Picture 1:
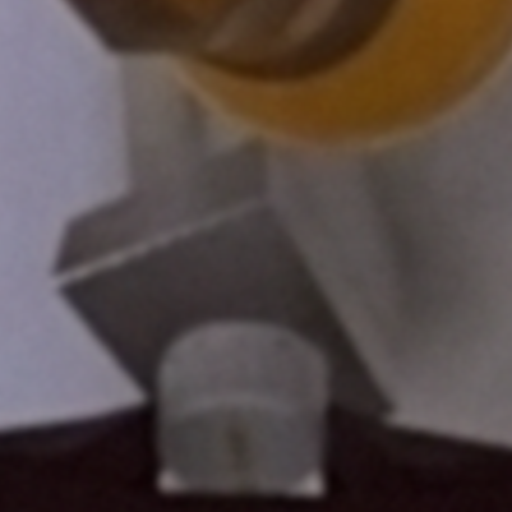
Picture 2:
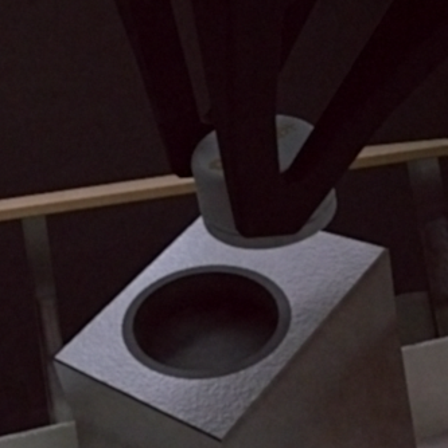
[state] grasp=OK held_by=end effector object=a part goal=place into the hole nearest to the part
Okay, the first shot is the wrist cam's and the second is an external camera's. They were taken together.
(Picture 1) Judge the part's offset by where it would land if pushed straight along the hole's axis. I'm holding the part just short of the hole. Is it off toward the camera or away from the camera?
It's off toward the camera.

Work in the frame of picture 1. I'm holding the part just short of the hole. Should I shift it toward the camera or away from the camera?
I should shift it away from the camera.

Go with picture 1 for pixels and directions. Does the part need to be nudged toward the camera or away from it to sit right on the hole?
Away from it

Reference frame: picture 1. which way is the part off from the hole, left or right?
left

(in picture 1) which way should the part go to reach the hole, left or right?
right
